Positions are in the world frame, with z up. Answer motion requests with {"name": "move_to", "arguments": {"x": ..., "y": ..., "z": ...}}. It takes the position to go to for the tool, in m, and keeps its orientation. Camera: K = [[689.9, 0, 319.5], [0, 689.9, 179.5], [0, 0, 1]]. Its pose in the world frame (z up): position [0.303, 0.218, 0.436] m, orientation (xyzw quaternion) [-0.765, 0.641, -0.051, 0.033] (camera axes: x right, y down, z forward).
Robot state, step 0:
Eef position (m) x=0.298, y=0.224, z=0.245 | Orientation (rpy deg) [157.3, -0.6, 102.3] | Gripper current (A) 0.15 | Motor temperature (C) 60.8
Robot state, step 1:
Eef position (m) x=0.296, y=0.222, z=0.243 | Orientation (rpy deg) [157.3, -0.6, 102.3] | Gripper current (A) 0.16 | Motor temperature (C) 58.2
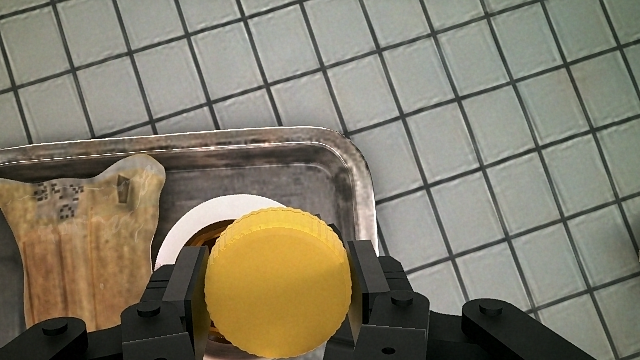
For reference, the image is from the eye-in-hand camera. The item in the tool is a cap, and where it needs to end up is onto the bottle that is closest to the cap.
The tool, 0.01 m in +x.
{"name": "move_to", "arguments": {"x": 0.306, "y": 0.222, "z": 0.243}}

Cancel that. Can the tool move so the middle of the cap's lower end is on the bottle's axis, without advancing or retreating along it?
{"name": "move_to", "arguments": {"x": 0.290, "y": 0.237, "z": 0.243}}
